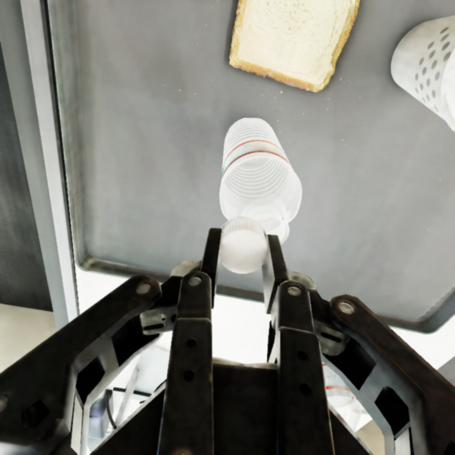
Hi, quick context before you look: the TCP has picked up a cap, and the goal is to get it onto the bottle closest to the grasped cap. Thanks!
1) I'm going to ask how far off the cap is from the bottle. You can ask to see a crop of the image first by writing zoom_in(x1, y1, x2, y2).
zoom_in(180, 160, 310, 290)
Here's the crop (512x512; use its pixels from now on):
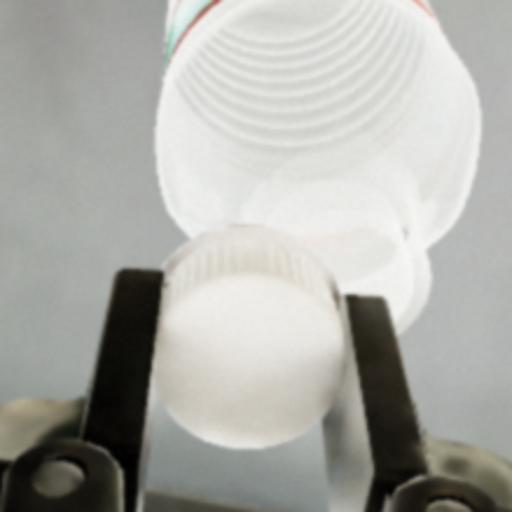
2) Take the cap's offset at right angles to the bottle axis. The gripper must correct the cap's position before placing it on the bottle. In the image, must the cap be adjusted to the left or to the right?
To the right
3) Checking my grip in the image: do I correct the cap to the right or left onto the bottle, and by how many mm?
Right, 14 mm
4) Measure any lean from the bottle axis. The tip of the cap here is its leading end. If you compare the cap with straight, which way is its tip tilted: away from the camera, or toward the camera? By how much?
Away from the camera, 11 degrees
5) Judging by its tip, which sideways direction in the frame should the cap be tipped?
Right
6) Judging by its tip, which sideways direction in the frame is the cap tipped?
Left
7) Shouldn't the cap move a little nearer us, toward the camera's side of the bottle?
No
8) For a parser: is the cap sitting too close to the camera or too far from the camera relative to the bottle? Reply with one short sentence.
It is too close to the camera.
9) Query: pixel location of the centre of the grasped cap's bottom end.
(244, 313)
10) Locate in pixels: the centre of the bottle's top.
(339, 288)
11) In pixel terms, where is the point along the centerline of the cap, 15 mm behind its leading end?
(247, 362)
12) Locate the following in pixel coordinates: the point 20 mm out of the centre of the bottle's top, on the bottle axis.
(353, 374)
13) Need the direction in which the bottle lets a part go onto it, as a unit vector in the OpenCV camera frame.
[0.03, -0.55, 0.83]
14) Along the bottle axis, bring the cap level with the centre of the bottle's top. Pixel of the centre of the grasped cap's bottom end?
(243, 280)
